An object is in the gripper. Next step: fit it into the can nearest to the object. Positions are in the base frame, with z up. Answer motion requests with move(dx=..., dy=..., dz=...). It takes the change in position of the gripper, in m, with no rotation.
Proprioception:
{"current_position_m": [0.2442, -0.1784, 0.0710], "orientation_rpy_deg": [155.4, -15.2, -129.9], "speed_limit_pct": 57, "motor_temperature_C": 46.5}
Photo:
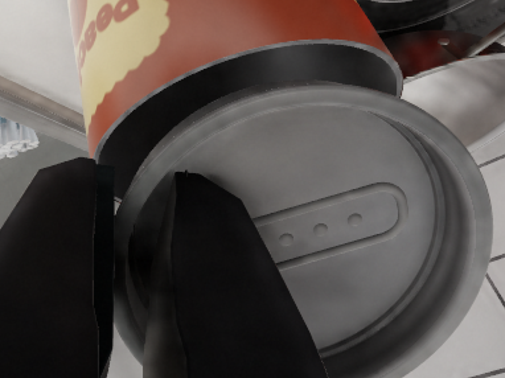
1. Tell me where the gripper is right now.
[0.2442, -0.1784, 0.0710]

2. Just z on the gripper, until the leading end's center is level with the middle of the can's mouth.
move(dx=0.0000, dy=0.0000, dz=-0.0194)
